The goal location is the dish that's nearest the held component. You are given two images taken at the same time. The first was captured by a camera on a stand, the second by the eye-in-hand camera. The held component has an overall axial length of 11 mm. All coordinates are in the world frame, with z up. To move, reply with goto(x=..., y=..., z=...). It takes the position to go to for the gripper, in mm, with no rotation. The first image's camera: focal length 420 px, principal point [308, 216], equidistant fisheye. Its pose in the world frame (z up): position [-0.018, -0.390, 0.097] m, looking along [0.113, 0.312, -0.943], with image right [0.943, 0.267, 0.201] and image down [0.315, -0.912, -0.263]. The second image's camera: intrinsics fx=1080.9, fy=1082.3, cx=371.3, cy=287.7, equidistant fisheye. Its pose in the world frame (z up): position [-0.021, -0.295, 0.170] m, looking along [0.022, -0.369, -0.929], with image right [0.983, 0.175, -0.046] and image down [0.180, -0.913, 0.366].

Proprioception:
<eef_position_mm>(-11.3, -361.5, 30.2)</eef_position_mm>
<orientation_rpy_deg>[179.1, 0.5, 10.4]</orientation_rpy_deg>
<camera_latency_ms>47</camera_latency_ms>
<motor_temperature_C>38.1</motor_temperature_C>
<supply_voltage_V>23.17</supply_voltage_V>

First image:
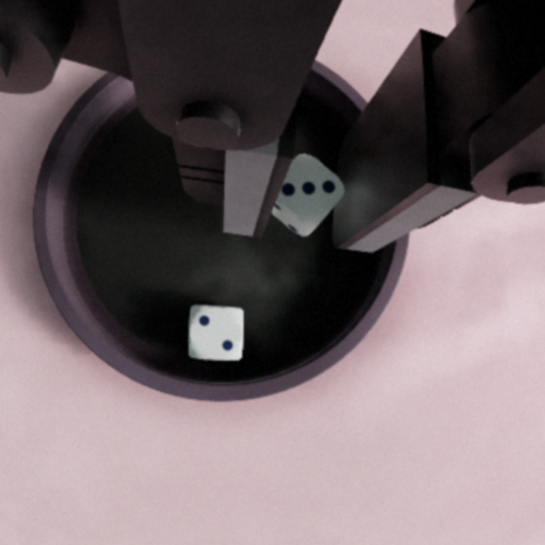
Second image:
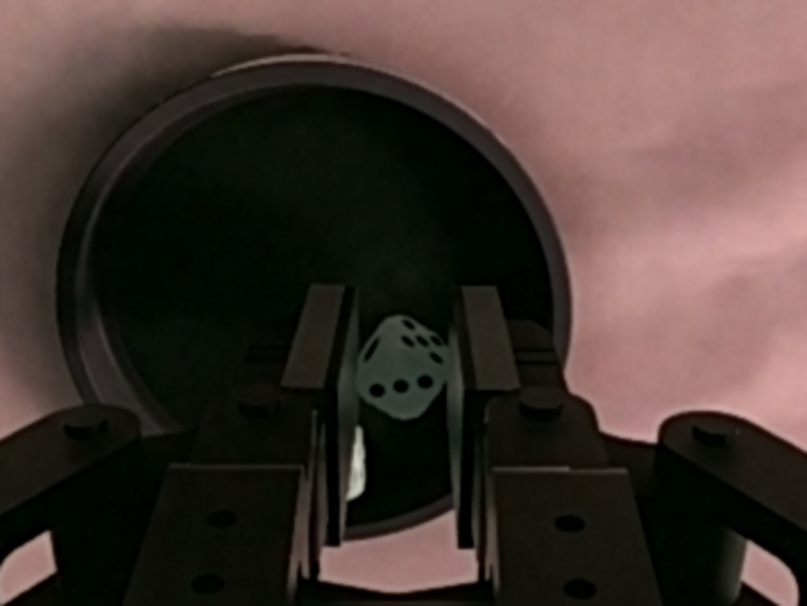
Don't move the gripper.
goto(x=-11.3, y=-361.5, z=30.2)
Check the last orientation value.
[179.1, 0.5, 10.4]
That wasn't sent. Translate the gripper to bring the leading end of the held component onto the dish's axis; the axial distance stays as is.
goto(x=-26.3, y=-363.0, z=30.2)
